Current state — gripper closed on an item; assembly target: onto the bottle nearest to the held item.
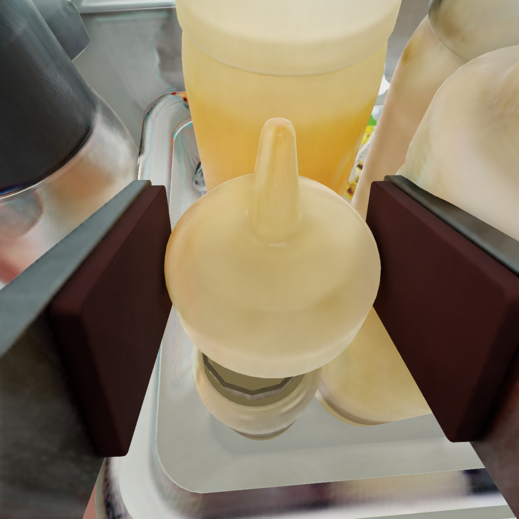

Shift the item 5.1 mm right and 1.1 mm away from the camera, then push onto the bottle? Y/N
No. That move goes the wrong way. Swing the item's rear end 5° toward the camera, pivoting on its leading end. Shift the item 5.1 mm left and 1.1 mm away from the camera. Then guide it straight on.
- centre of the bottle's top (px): (254, 337)
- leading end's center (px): (270, 284)
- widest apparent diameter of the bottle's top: 108 px
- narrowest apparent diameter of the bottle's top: 104 px
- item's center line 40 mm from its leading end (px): (278, 130)
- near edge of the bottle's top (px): (256, 394)
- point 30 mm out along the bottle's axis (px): (250, 303)
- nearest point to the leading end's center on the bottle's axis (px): (247, 281)
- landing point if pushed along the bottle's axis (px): (269, 339)
